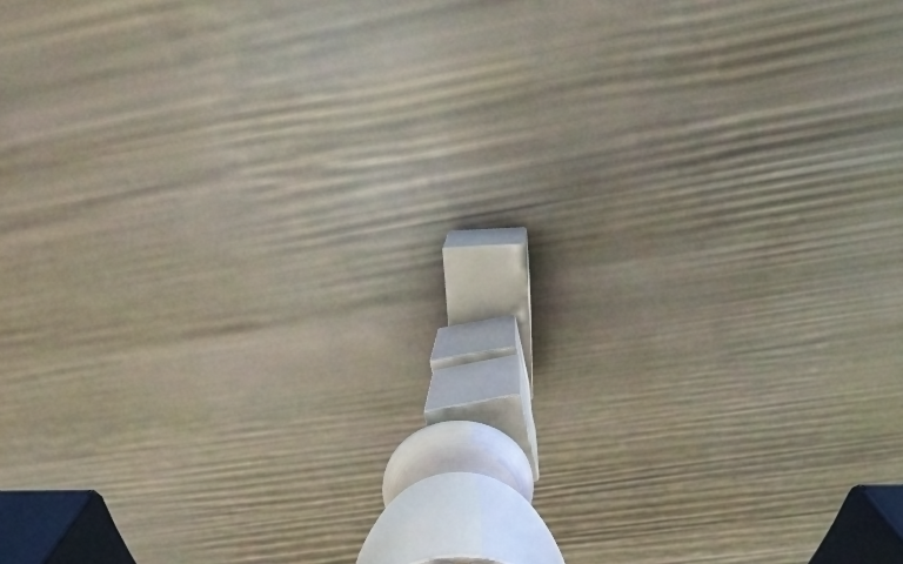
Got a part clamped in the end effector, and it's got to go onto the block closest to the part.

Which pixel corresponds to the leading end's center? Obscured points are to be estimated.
(458, 485)

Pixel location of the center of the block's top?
(481, 448)

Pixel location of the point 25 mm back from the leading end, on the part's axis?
(459, 546)

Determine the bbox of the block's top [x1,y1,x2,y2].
[421, 394, 540, 499]

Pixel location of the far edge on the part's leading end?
(454, 548)

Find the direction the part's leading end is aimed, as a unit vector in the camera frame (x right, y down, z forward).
[0.00, -0.31, 0.95]

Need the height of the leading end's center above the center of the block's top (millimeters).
15.7 mm

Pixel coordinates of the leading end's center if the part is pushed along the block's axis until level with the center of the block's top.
(461, 454)

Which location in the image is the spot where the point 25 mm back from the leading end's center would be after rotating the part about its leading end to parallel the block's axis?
(452, 546)

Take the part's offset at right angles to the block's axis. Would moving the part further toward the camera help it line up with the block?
Yes

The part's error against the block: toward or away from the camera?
Away

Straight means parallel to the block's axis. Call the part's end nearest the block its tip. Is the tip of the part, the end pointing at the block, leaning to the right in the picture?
No

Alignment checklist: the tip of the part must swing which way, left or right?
right
